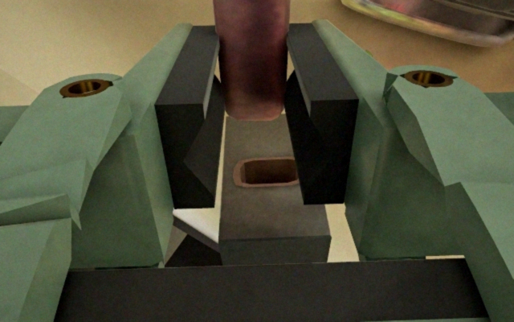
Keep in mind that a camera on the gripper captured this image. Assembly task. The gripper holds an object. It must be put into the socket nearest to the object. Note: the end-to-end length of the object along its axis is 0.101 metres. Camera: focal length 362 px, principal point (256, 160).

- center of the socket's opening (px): (269, 171)
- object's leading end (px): (256, 116)
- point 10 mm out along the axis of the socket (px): (269, 150)
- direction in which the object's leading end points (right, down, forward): [0.02, 0.72, 0.70]
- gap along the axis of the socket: 24.0 mm
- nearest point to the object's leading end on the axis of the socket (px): (268, 115)
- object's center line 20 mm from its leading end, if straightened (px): (253, 55)
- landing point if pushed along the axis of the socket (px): (259, 171)
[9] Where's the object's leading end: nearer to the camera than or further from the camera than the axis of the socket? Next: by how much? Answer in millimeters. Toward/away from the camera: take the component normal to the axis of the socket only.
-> further, 0.1 mm
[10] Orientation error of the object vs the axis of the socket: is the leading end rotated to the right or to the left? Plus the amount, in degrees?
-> left, 1°
